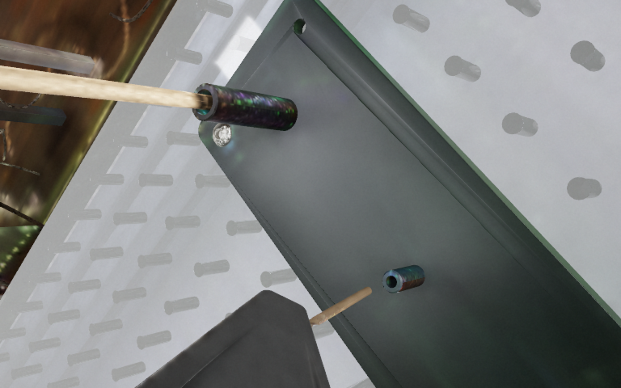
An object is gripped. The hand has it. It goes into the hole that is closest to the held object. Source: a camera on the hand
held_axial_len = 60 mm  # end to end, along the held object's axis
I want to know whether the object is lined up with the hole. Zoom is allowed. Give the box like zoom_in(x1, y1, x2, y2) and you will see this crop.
zoom_in(290, 238, 440, 388)
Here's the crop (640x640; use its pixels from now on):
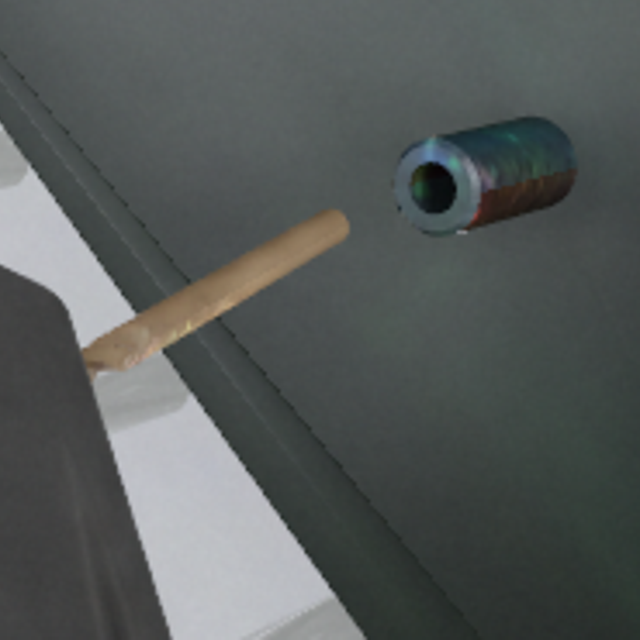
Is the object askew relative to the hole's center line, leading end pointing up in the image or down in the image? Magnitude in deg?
Up, 7°
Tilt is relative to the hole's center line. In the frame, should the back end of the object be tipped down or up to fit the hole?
up
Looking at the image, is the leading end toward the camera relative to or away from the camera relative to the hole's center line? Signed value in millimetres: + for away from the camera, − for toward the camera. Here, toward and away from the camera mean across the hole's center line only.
5
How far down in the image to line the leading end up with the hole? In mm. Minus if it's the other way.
-1
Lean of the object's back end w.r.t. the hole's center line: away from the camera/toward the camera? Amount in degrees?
Toward, 6°
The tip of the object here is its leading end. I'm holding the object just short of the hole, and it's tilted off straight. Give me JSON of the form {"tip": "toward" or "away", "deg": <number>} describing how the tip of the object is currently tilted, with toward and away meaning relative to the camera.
{"tip": "away", "deg": 6}
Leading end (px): (333, 224)
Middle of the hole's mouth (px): (433, 188)
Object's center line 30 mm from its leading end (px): (119, 350)
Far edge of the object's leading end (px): (318, 229)
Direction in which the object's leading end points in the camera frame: [0.47, -0.09, 0.88]
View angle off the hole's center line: 30°
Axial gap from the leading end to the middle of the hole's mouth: 5 mm
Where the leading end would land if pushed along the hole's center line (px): (371, 214)
